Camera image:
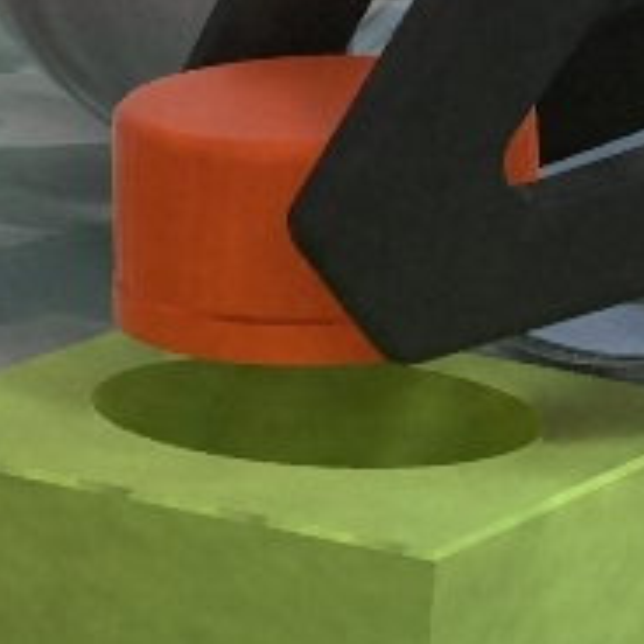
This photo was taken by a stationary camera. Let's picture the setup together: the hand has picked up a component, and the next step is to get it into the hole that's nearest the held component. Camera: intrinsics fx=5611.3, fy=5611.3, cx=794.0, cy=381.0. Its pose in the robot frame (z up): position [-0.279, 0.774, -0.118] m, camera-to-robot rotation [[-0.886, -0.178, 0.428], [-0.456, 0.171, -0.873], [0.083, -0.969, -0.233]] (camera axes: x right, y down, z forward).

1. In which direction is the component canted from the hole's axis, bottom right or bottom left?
right
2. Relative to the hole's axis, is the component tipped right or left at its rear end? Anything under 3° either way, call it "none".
left
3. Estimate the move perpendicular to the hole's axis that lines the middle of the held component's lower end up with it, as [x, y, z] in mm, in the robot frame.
[0.4, 0.2, 0.0]
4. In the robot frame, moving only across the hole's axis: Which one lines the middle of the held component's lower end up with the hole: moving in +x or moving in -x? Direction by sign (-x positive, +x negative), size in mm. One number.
0
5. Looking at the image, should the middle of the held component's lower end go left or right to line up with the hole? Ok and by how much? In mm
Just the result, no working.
0 mm
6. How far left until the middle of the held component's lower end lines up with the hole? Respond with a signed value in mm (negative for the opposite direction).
0
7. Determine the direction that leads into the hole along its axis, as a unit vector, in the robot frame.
[0.00, 0.00, -1.00]
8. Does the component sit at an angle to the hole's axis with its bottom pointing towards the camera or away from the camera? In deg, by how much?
away, 2°
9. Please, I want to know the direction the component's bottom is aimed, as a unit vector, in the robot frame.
[-0.07, -0.08, -0.99]
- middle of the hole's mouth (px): (318, 409)
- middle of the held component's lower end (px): (331, 307)
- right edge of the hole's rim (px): (544, 424)
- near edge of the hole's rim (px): (314, 467)
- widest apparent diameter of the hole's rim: 453 px
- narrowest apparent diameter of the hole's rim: 110 px
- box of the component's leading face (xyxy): [114, 253, 546, 365]
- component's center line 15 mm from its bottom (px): (324, 115)
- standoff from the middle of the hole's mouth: 8 mm
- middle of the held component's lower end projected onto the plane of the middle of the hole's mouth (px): (324, 410)
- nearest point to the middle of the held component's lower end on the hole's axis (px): (325, 306)
